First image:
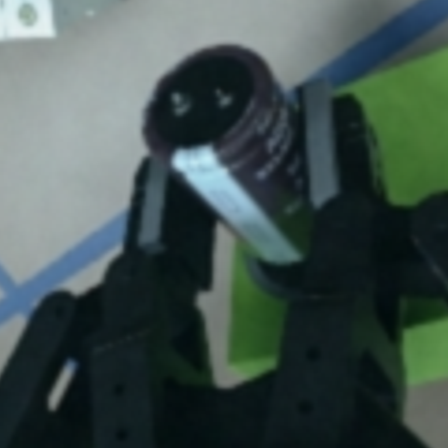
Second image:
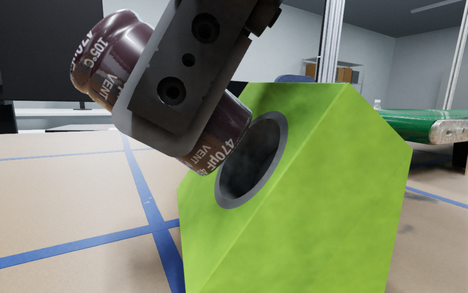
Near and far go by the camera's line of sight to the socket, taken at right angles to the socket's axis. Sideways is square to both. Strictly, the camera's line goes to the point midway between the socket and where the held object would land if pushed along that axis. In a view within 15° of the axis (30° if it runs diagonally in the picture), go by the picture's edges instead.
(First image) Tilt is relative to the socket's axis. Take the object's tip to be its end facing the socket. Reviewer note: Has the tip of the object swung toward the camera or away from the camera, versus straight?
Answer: The tip has swung 8° away from the camera.
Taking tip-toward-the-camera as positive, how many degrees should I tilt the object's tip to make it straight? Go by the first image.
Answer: 8 degrees
